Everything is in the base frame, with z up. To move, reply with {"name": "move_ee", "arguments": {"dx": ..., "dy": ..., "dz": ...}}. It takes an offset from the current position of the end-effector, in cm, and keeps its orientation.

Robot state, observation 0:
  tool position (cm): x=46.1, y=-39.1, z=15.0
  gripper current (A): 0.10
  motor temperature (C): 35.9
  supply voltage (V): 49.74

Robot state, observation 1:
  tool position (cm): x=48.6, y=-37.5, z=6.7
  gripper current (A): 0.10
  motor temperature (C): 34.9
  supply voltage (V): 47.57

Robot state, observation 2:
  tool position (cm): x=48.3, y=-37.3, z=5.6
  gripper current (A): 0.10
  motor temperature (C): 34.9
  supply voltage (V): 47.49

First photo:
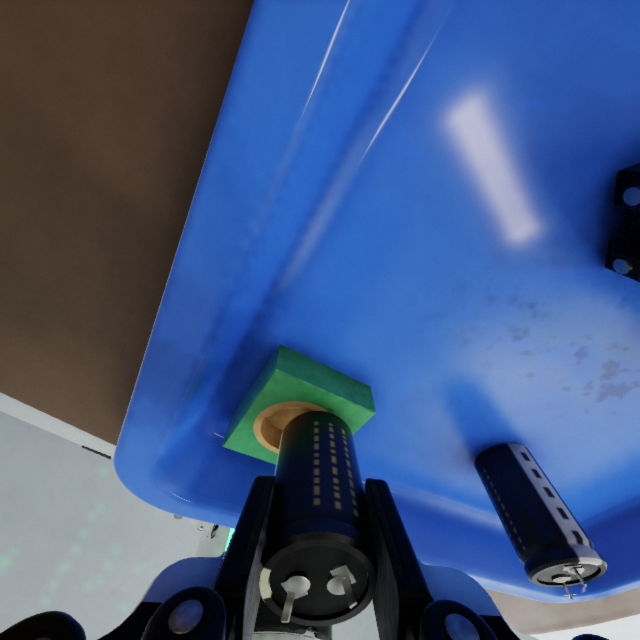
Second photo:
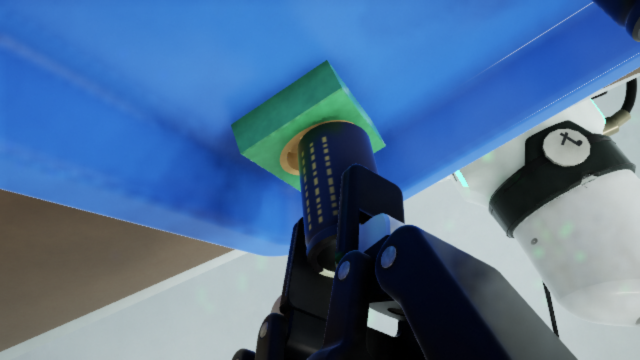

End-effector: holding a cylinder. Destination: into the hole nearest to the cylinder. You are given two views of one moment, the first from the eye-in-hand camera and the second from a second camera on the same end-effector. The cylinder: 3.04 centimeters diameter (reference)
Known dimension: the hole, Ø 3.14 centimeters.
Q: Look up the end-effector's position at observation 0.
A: x=46.1, y=-39.1, z=15.0

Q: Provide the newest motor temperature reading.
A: 34.9 C

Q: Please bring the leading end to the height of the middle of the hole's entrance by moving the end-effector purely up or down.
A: {"name": "move_ee", "arguments": {"dx": 0.0, "dy": 0.0, "dz": -0.7}}

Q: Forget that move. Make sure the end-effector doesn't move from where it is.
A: {"name": "move_ee", "arguments": {"dx": 0.0, "dy": 0.0, "dz": 0.0}}
